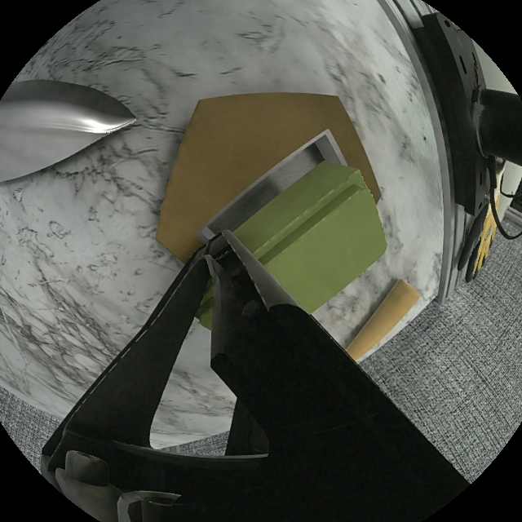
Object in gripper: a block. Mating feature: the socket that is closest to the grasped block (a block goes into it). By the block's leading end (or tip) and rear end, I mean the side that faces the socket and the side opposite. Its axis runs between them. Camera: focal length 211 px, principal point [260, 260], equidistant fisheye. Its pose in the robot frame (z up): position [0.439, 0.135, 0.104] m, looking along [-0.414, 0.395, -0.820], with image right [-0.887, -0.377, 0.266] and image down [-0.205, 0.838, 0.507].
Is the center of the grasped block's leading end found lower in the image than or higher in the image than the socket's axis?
Lower
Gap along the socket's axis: 14.0 mm
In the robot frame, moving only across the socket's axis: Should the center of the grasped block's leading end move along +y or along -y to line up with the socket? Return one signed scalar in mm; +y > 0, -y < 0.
-11.8
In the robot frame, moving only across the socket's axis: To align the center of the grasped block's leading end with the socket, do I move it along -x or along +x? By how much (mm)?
4.3 mm -x
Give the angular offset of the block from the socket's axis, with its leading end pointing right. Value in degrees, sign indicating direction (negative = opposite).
-0.2
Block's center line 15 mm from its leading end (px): [293, 268]
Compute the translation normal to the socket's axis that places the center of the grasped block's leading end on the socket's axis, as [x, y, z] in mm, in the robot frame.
[-4.3, -11.8, 0.0]
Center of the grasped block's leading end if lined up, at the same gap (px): [301, 220]
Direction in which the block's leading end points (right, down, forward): [-0.27, -0.51, 0.81]
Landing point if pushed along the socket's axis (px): [266, 231]
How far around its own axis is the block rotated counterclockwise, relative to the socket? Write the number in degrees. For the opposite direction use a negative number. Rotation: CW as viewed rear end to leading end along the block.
+0.2
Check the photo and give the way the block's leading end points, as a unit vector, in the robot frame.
[0.01, -0.01, -1.00]
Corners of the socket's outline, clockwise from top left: [200, 231], [325, 133], [355, 195], [250, 279]
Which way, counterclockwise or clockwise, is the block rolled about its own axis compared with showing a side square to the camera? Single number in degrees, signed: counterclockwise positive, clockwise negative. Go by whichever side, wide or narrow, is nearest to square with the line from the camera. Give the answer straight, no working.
+3.1
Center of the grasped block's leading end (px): [277, 246]
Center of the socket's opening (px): [286, 209]
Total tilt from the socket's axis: 0.6 degrees
